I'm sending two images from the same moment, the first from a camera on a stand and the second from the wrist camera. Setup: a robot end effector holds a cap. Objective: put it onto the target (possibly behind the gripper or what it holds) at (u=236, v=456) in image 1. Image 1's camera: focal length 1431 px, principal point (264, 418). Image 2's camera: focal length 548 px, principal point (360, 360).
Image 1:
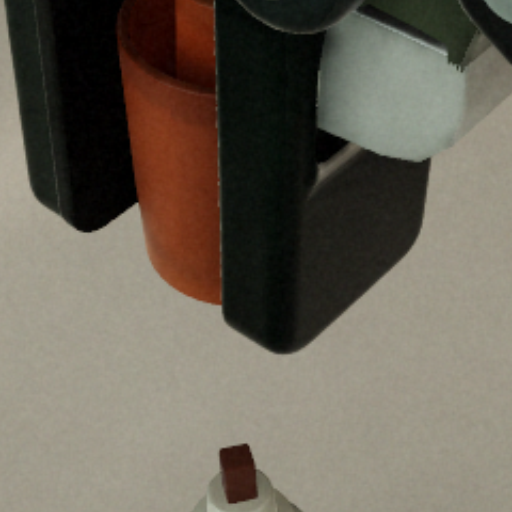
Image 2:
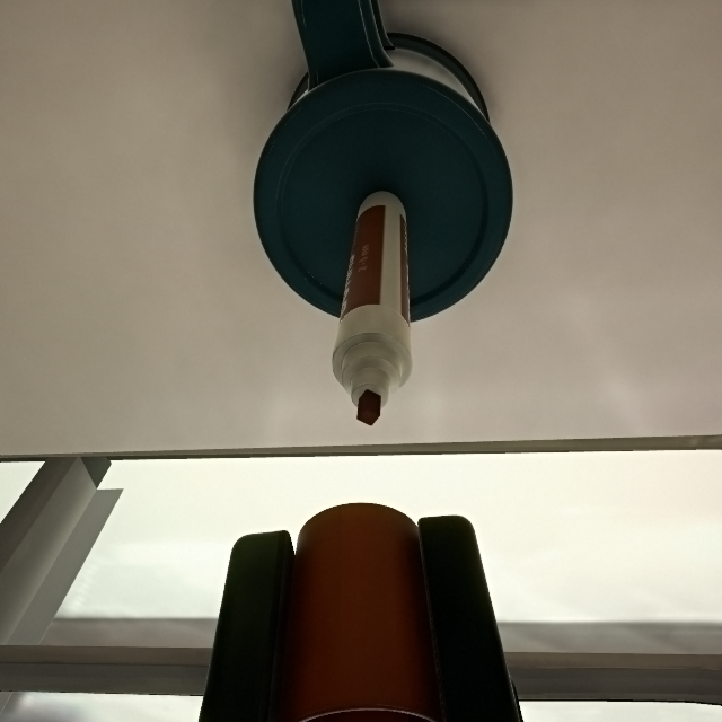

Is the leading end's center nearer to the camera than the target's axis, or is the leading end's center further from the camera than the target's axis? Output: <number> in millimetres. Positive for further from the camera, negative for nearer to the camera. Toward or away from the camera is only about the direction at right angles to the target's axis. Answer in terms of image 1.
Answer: +1.7
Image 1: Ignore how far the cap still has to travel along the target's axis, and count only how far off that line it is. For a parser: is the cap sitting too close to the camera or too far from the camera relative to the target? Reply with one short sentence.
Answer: It is too far from the camera.
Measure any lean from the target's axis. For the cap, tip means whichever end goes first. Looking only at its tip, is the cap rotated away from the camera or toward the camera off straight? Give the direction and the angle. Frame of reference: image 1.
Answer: Away from the camera, 4°
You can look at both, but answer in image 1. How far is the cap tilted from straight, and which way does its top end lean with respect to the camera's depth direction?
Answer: 4 degrees, top end toward the camera
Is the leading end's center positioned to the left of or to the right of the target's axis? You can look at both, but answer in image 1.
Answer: Right
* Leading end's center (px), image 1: (238, 239)
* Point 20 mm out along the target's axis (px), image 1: (225, 330)
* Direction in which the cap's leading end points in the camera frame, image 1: [0.00, 0.61, 0.79]
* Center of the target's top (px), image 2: (368, 417)
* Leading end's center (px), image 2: (359, 541)
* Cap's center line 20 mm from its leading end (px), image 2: (363, 688)
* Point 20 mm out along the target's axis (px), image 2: (363, 498)
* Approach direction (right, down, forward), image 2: [0.06, -0.58, 0.82]
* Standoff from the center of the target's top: 30.5 mm
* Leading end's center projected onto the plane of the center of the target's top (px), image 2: (368, 407)
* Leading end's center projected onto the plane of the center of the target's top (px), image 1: (254, 443)
